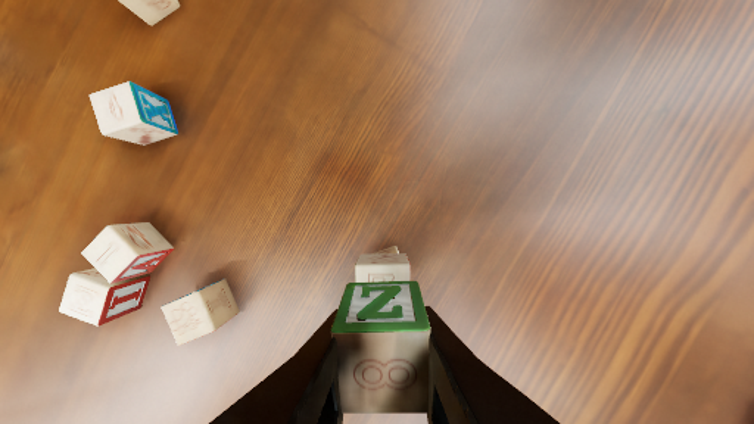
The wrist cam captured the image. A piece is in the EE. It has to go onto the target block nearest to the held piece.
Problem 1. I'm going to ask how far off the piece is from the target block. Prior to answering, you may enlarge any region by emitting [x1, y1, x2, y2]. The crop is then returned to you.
[250, 210, 450, 410]
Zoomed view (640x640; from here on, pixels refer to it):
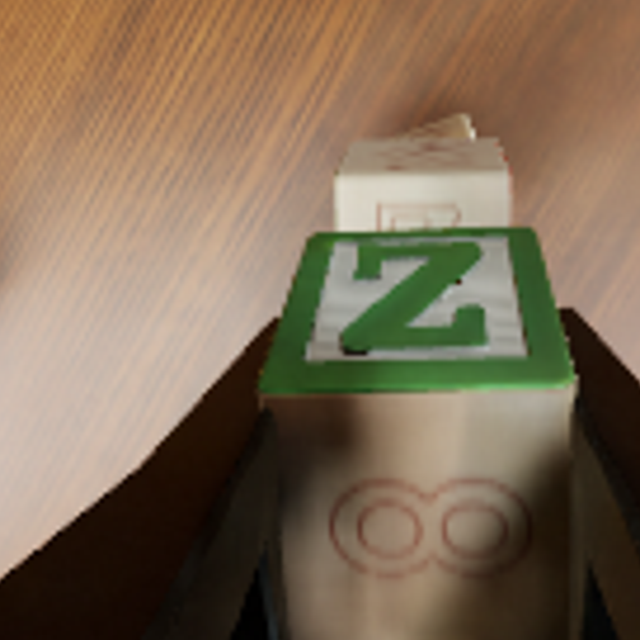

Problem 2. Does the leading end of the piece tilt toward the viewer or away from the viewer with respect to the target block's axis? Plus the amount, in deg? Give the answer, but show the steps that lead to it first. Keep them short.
Leading end at (426, 329)
30 mm back along its center line: (422, 524)
If it were straight, that would be at (427, 475)
The difference has a component of 52.0 px away from the viewer
At about 10.29 px/mm, that's 52.0 / 10.29 = 5.1 mm
Its tail end leans asin(5.1 / 30) = 10° that way, so its leading end points toward the viewer
Answer: 10° toward

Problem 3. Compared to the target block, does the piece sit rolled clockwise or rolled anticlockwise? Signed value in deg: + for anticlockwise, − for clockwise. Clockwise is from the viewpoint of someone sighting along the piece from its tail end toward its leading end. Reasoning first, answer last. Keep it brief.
Across its leading end, its midline runs from (317, 332) to (537, 326)
Matched to the target block, that would run from (317, 328) to (537, 329)
So it's rolled about 2° anticlockwise
Answer: 2

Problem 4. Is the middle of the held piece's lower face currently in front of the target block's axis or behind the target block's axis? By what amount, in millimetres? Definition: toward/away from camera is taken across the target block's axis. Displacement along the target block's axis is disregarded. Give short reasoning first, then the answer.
Leading end at (426, 329), target block at (424, 260)
Gap along the axis ≈ 25.6 mm
Pushed straight on, it lands at (426, 259)
Its miss has a component of 0.7 px toward the viewer
Scale that way ≈ 5.82 px/mm
Offset = 0.7 / 5.82 = 0.1 mm
Answer: 0.1 mm in front

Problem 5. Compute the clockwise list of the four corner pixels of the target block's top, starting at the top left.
(332, 175), (513, 172), (516, 345), (336, 346)

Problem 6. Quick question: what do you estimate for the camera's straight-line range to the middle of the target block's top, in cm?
13.3 cm

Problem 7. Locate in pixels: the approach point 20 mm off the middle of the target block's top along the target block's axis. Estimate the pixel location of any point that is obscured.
(424, 311)

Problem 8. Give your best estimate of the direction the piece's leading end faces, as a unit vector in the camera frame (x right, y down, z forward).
[0.04, -0.19, 0.98]
